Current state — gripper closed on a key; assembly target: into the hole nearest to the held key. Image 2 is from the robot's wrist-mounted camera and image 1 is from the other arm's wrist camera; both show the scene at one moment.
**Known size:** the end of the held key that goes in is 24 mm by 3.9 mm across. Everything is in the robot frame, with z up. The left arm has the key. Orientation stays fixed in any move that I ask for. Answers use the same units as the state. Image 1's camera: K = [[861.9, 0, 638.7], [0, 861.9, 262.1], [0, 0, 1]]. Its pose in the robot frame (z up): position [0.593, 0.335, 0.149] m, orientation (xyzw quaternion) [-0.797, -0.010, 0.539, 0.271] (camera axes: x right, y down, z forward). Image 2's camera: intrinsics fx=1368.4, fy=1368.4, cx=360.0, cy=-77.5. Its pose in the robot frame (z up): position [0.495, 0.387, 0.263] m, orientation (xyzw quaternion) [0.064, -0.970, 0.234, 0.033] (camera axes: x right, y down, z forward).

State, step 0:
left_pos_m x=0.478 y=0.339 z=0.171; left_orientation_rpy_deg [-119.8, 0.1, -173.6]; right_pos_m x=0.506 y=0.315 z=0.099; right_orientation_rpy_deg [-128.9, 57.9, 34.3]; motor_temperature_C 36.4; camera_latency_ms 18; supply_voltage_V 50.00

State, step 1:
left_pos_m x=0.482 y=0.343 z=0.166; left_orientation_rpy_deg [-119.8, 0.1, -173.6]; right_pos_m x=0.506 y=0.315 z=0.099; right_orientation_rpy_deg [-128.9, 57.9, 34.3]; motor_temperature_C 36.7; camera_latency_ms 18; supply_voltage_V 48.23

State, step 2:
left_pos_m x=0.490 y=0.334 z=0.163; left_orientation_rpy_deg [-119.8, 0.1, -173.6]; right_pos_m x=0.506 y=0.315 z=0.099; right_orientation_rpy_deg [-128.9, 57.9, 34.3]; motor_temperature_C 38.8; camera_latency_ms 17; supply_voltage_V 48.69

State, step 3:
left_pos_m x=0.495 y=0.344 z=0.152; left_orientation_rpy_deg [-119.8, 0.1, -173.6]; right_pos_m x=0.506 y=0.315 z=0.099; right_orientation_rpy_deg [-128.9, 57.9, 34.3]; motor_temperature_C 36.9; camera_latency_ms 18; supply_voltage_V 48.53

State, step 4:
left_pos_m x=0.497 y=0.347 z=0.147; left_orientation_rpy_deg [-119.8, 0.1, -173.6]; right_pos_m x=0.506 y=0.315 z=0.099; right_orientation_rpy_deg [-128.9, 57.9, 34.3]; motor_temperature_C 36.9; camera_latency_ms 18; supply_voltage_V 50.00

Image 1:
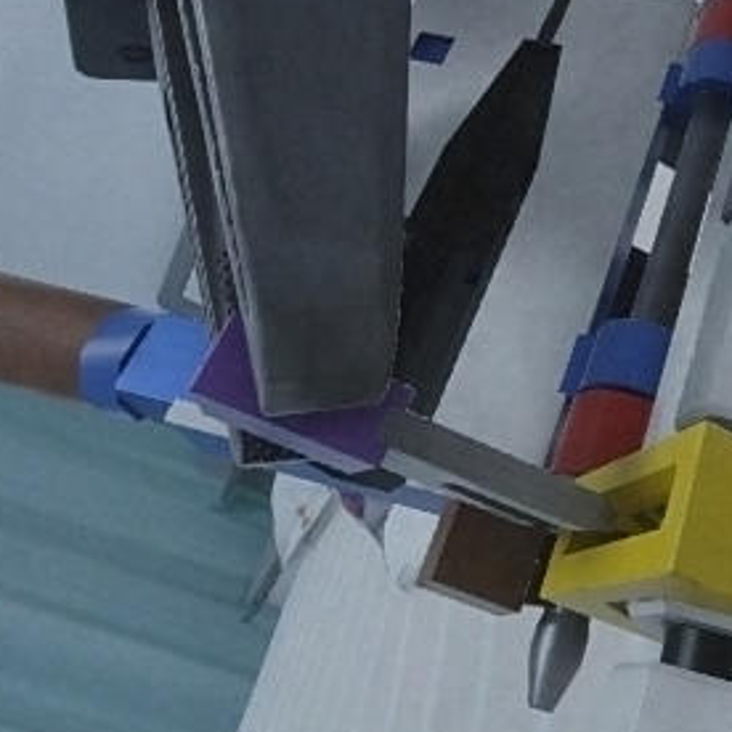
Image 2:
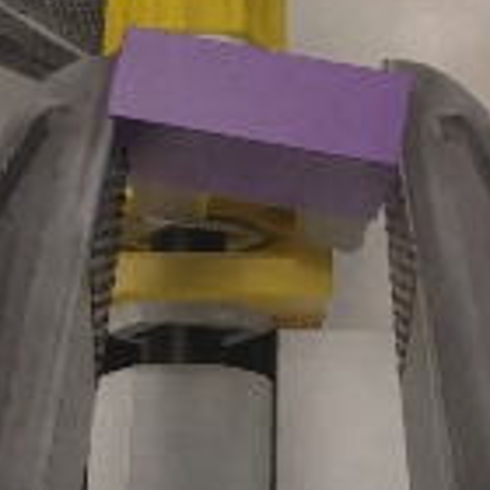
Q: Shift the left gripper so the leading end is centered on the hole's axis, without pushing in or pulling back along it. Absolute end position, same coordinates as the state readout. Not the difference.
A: x=0.504 y=0.348 z=0.147
